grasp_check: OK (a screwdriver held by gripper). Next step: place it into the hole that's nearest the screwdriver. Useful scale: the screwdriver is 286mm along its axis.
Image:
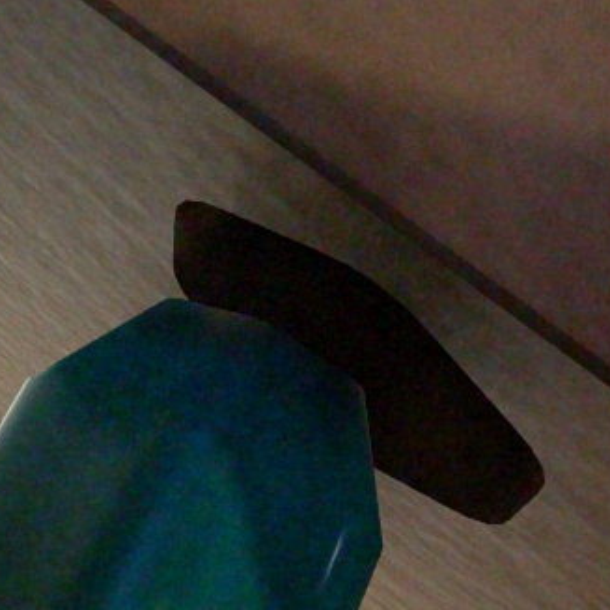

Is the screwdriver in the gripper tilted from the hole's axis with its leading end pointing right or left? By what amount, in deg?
Left, 13.2°

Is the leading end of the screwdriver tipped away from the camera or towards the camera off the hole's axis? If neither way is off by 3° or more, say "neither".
neither

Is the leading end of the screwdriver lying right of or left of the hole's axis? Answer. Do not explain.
Left

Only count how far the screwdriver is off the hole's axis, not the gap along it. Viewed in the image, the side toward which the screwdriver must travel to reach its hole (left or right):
Right
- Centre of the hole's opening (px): (344, 370)
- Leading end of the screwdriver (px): (269, 343)
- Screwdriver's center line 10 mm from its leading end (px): (184, 516)
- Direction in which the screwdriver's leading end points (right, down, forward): [0.40, -0.81, 0.42]
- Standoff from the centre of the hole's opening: 2 mm
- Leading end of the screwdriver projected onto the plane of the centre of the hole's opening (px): (286, 322)
